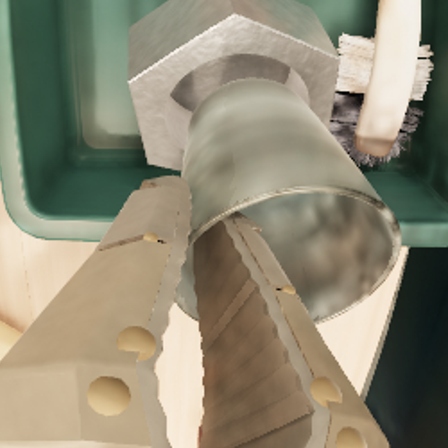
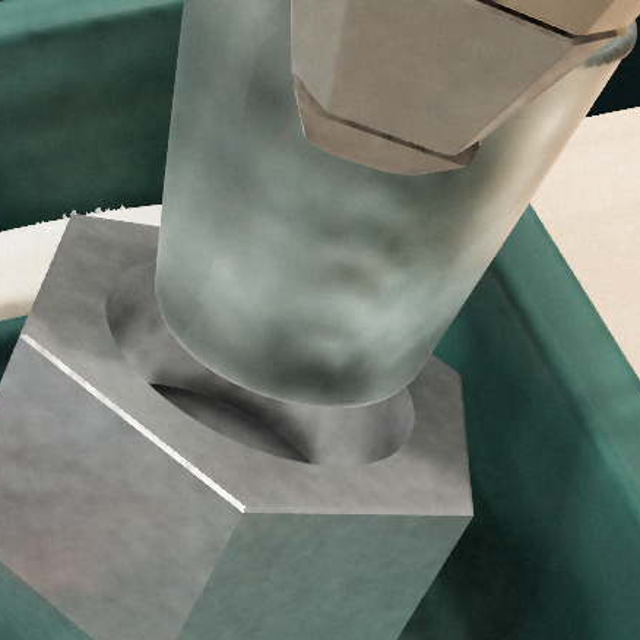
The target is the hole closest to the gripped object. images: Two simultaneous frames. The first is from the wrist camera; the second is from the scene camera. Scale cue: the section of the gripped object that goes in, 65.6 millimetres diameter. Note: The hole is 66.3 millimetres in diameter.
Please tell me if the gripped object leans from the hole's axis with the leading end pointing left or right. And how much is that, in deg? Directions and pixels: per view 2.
Right, 6°
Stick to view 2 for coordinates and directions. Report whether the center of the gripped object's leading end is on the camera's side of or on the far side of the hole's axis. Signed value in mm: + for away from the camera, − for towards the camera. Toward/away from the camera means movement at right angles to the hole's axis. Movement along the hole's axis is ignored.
6.2
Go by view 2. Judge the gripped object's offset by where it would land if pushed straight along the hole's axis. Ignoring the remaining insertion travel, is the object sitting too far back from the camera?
Yes.
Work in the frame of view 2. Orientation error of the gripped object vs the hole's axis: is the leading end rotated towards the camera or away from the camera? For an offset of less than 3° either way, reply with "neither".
Away
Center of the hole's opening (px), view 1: (238, 114)
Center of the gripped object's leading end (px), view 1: (249, 129)
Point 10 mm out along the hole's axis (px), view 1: (242, 129)
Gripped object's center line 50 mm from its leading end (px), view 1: (271, 208)
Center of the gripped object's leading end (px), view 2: (288, 324)
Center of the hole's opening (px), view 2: (265, 355)
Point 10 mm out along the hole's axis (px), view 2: (285, 315)
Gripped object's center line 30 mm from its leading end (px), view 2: (333, 197)
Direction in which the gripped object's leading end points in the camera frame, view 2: [-0.31, 0.78, 0.53]
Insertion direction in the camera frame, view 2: [-0.43, 0.78, 0.45]
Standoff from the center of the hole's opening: 5.3 mm
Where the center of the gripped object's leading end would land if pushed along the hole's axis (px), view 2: (278, 345)
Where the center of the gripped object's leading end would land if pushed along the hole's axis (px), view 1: (246, 121)
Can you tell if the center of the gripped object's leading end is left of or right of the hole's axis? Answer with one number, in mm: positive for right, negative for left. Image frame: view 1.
3.0
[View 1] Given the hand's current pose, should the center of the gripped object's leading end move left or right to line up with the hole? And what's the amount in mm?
Left, 3.0 mm
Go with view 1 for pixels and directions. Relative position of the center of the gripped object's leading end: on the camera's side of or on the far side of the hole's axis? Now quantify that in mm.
Far side, 5.6 mm
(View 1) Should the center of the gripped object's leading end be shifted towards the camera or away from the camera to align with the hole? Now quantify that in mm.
Towards, 5.6 mm
